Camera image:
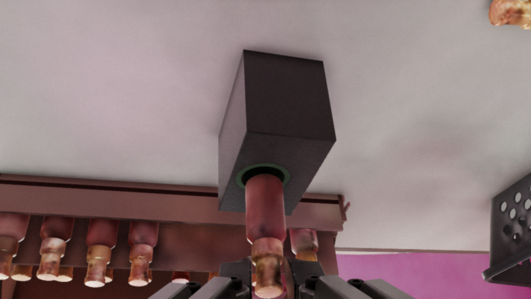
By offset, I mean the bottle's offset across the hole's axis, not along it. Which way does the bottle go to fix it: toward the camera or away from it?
Toward the camera, 1.7 mm.
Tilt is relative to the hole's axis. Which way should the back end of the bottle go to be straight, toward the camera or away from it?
Away from the camera, by 3°.
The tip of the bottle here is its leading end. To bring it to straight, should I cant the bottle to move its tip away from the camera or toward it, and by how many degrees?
Tip toward the camera, 3°
